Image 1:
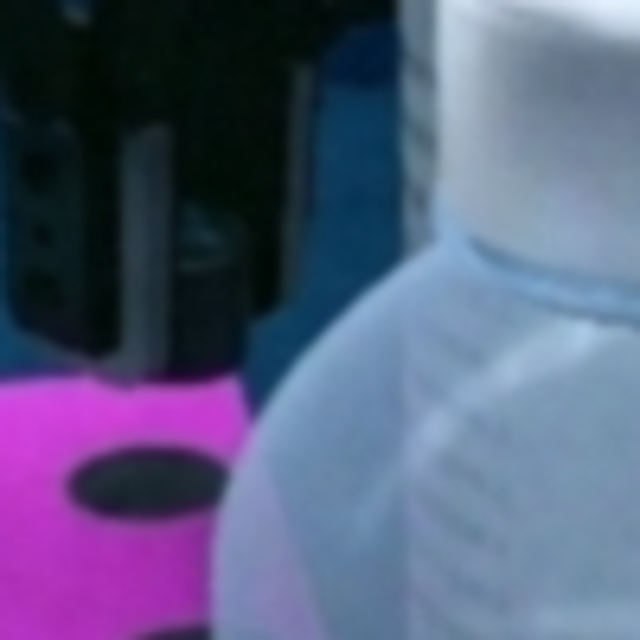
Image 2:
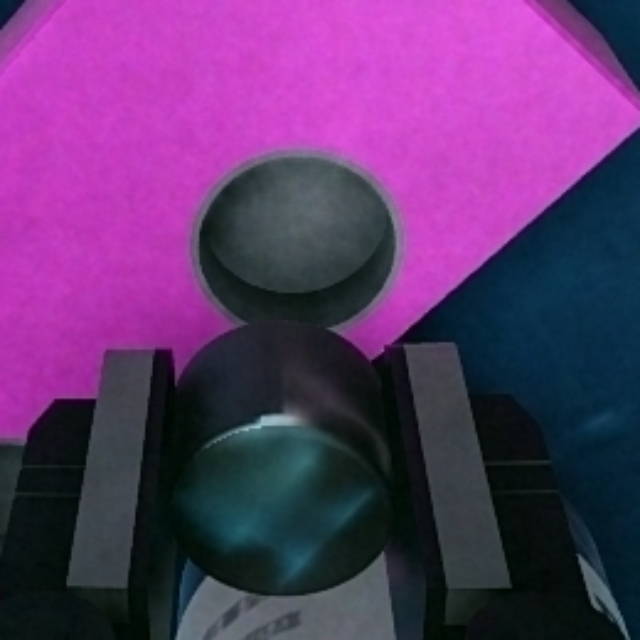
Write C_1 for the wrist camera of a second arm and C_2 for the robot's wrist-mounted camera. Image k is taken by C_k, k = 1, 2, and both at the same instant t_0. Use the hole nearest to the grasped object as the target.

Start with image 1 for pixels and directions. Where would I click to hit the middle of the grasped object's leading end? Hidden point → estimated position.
(168, 349)
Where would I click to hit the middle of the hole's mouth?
(149, 482)
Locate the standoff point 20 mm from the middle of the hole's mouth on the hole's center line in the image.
(140, 356)
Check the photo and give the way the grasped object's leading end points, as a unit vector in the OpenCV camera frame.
[-0.09, 0.81, 0.58]
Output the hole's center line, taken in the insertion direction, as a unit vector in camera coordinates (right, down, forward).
[-0.02, 0.83, 0.56]
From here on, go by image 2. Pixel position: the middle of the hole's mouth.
(296, 248)
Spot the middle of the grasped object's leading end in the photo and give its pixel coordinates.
(278, 407)
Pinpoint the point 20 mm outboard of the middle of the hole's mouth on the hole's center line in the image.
(300, 329)
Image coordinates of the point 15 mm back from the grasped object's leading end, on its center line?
(281, 496)
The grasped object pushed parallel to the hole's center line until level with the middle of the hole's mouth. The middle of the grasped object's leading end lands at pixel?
(275, 303)
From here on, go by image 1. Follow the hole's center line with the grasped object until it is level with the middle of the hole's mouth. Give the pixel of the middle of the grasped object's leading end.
(178, 501)
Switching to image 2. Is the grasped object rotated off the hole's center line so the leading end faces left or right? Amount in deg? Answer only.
0°
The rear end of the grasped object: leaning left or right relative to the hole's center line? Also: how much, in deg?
0°
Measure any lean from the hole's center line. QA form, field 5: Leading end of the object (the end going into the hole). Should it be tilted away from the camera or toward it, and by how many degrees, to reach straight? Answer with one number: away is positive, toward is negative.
4°
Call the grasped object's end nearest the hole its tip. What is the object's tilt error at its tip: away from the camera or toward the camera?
The tip is off by 4° toward the camera.
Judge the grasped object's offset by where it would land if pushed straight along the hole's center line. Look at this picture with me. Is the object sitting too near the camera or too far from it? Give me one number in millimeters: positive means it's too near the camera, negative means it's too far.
-7 mm
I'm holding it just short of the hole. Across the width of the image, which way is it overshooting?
To the left.
